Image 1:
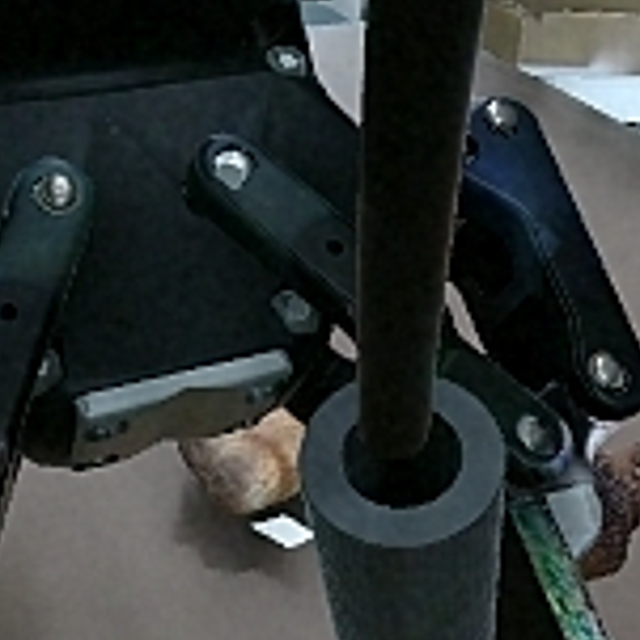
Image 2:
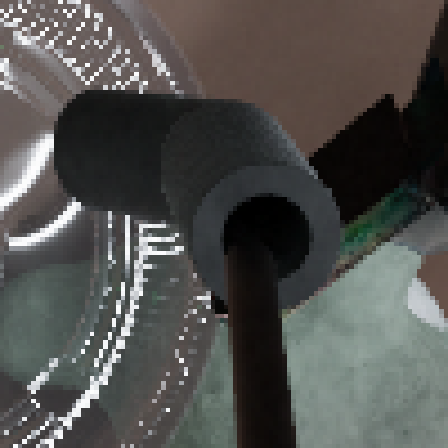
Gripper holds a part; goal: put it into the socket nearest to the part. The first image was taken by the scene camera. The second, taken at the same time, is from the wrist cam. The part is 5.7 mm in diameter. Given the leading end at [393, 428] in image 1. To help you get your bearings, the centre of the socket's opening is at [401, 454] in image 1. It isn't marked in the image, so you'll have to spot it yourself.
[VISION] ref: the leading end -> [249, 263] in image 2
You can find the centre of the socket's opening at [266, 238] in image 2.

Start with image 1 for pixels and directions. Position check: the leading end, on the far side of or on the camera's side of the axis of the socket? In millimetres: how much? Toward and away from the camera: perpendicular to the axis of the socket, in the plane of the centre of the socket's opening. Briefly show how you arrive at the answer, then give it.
Image 1: leading end at [393, 428], socket at [401, 454]
Image 2: leading end at [249, 263], socket at [266, 238]
Let g be the gap along the axis, d the offset away from image 1's camera, and s the offset to the right in image 1
s ≈ -0.5 mm
In image 1 it looks 2.2 mm out along the axis: 0.53 g + 0.85 d = 2.2
In image 2 it looks -3.2 mm across the axis (right is positive): 1.0 d - 0.1 s = -3.2
Solving: g = 9.4 mm, d = -3.2 mm
Final answer: camera's side, 3.2 mm
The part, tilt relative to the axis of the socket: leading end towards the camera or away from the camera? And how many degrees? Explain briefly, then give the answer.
If it were straight, the part would be seen about 33° from end-on
It's seen about 27° from end-on
Its back end leans 33 - 27 = 6° towards the camera, so its leading end points away from the camera
Final answer: away, 6 deg
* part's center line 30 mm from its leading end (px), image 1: [408, 193]
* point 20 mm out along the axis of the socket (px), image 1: [394, 312]
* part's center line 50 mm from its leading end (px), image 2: [265, 431]
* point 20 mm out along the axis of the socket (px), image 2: [289, 278]
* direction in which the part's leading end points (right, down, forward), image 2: [-0.06, -0.36, 0.93]
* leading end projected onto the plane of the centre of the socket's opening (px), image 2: [240, 245]
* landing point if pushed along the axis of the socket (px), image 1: [397, 486]
